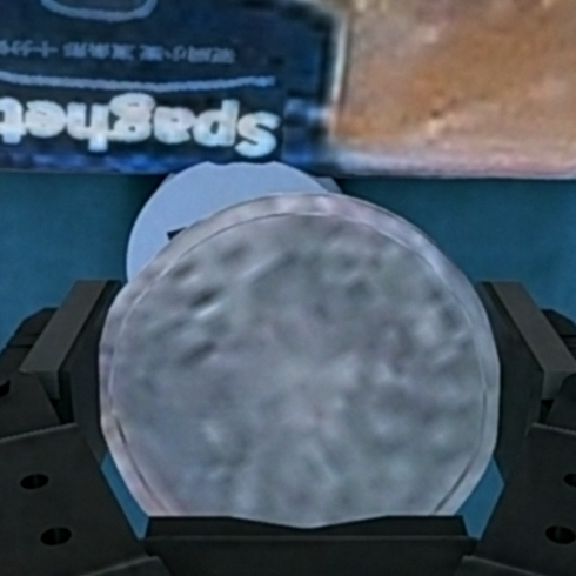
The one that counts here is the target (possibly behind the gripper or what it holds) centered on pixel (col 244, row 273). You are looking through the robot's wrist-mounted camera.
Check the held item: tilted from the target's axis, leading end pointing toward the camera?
no
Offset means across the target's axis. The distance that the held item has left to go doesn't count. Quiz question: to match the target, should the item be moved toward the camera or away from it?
Away from it
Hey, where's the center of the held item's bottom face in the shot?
(298, 385)
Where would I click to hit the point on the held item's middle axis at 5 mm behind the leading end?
(298, 394)
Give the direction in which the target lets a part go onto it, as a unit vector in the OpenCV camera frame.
[0.02, -0.38, 0.93]
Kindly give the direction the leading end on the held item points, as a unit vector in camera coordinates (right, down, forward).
[-0.02, -0.19, 0.98]
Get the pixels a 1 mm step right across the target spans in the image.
4.0
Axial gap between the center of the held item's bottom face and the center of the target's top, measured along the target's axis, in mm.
87.2 mm
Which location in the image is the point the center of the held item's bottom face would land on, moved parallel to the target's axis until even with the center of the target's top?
(308, 222)
